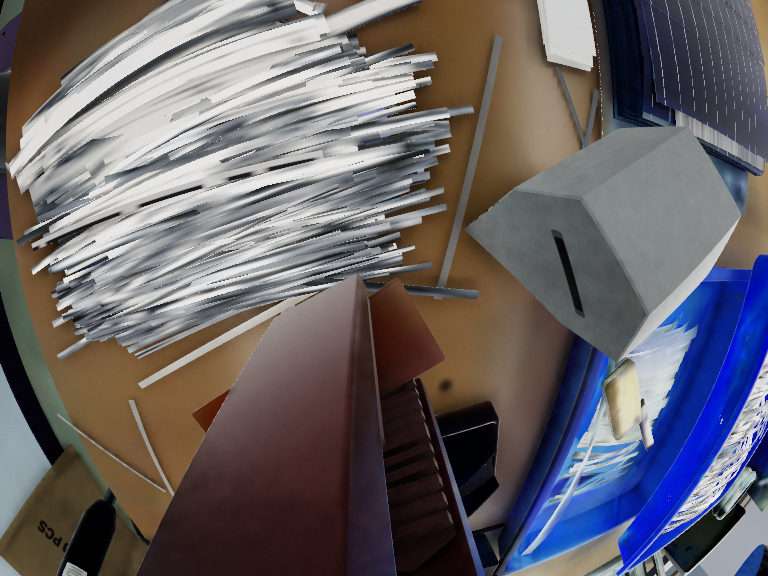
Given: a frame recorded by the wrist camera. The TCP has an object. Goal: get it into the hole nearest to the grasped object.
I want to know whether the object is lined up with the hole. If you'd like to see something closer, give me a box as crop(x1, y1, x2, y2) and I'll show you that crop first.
crop(300, 100, 650, 450)
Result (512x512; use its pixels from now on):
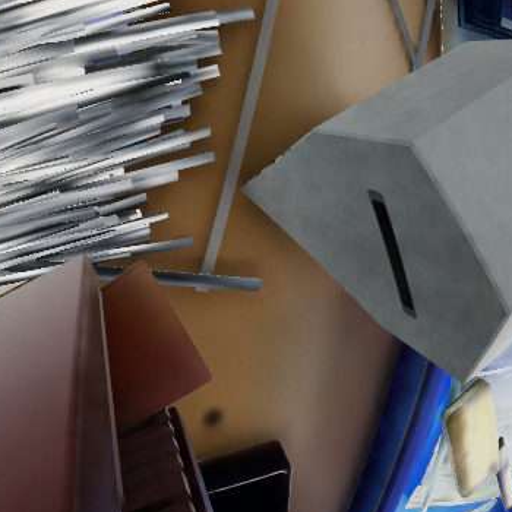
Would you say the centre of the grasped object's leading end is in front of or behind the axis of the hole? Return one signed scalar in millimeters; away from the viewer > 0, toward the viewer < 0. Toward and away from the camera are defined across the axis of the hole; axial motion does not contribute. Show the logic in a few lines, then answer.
Leading end at [180, 320], hole at [394, 257]
Gap along the axis ≈ 40.8 mm
Pushed straight in, it lands at [379, 194]
Its miss has a component of 21.8 px toward the viewer
Scale that way ≈ 2.49 px/mm
Offset = 21.8 / 2.49 = 8.8 mm
So: -8.8
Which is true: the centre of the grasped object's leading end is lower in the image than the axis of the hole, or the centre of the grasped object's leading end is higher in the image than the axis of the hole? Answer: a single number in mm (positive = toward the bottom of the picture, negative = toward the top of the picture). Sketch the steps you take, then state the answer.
Leading end at [180, 320], hole at [394, 257]
Gap along the axis ≈ 40.8 mm
Pushed straight in, it lands at [379, 194]
Its miss has a component of 60.9 px toward the top of the picture
Scale that way ≈ 5.57 px/mm
Offset = 60.9 / 5.57 = 10.9 mm
So: -10.9
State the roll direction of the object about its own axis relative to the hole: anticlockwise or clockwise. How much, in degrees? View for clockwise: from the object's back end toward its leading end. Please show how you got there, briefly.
Across its leading end, its midline runs from [143, 258] to [213, 376]
Matched to the hole, that would run from [145, 261] to [210, 371]
So it's rolled about 10° anticlockwise
So: 10° anticlockwise
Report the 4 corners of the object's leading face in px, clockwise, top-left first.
[142, 257], [144, 259], [215, 379], [212, 374]
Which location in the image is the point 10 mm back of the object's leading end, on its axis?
[126, 353]
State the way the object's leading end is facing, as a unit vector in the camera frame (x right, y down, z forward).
[0.85, -0.52, -0.01]
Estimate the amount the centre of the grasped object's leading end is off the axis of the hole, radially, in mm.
14.0
